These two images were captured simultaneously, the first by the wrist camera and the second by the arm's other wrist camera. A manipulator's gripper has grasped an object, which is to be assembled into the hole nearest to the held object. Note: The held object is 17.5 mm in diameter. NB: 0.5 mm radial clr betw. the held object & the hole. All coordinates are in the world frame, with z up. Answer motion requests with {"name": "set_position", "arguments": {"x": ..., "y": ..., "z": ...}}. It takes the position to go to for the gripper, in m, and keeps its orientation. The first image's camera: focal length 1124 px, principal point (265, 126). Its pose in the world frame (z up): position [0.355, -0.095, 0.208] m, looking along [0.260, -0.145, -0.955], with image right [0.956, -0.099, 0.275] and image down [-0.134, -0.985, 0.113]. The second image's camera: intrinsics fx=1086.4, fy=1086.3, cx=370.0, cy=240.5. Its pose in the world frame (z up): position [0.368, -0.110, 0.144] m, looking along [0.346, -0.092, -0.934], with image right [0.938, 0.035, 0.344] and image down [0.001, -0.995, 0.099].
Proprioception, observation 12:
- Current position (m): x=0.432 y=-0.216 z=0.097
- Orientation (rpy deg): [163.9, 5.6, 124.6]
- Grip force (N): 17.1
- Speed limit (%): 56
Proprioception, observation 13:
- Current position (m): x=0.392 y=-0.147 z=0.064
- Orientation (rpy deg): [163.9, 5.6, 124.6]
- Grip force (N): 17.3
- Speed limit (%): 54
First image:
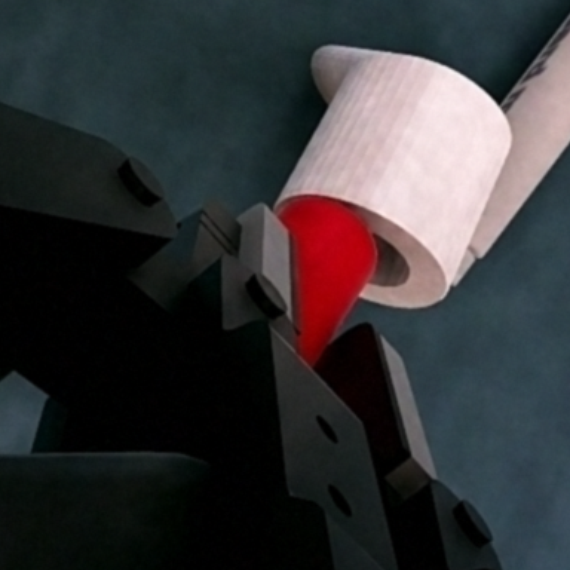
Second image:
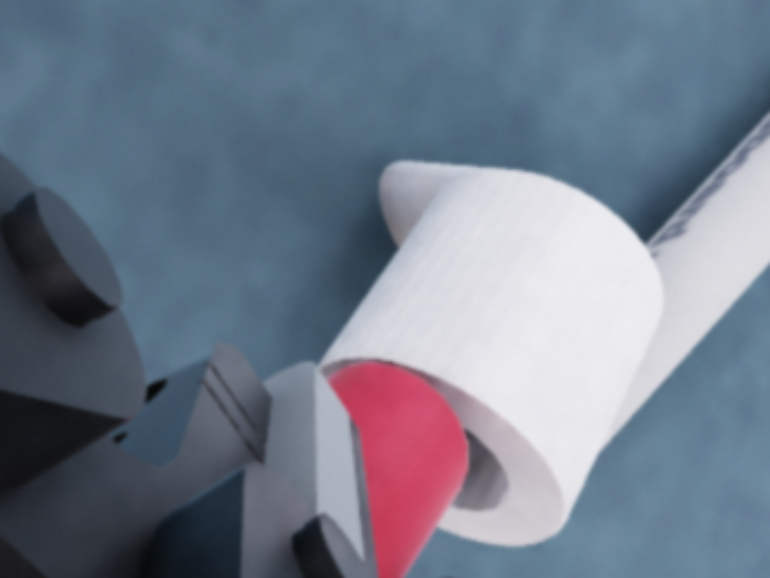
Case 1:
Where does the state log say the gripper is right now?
x=0.392 y=-0.147 z=0.064
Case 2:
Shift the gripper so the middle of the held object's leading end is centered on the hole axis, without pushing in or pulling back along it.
{"name": "set_position", "arguments": {"x": 0.396, "y": -0.153, "z": 0.062}}
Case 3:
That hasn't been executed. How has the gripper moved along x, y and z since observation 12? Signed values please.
x=-0.040 y=0.069 z=-0.033
